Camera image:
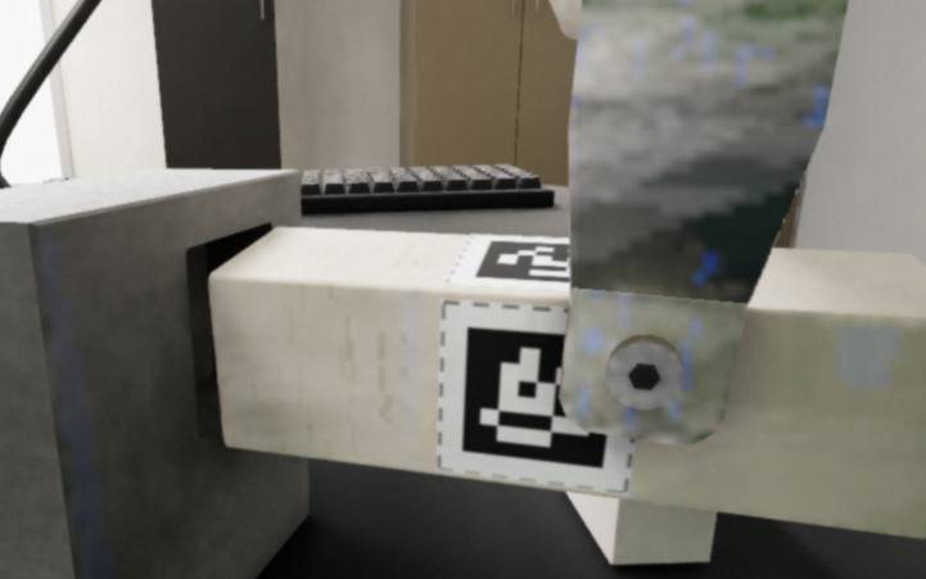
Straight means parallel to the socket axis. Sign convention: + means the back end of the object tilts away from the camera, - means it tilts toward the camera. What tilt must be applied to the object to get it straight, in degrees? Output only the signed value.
-3.7
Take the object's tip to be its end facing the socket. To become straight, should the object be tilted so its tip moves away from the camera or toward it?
It should be tilted so its tip moves away from the camera.
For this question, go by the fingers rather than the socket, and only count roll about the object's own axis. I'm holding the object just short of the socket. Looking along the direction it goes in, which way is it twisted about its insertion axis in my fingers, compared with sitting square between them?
Counterclockwise
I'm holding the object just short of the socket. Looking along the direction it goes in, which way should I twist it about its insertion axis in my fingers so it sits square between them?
Clockwise
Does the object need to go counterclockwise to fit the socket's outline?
No
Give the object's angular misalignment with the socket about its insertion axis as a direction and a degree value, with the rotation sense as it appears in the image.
anticlockwise 5.9 deg
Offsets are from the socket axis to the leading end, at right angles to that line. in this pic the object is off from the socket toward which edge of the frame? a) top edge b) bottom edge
b
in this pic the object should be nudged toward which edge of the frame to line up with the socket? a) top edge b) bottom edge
a
